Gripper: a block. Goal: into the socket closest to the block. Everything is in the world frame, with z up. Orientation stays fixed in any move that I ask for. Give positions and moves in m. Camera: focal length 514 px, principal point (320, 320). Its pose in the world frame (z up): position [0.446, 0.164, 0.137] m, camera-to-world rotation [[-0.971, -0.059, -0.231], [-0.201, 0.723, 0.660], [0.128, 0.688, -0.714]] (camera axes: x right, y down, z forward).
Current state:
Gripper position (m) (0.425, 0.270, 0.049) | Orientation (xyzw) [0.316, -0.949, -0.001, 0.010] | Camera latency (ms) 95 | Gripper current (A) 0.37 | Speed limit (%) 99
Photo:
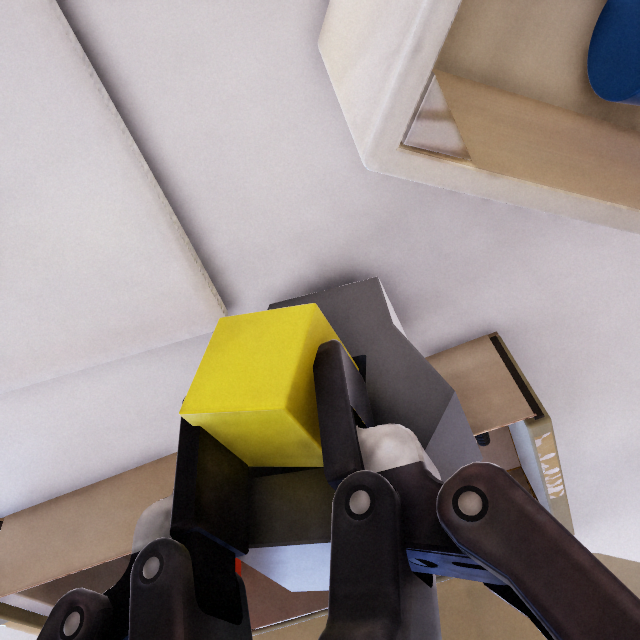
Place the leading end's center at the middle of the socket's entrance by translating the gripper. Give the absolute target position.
(0.423, 0.270, 0.048)
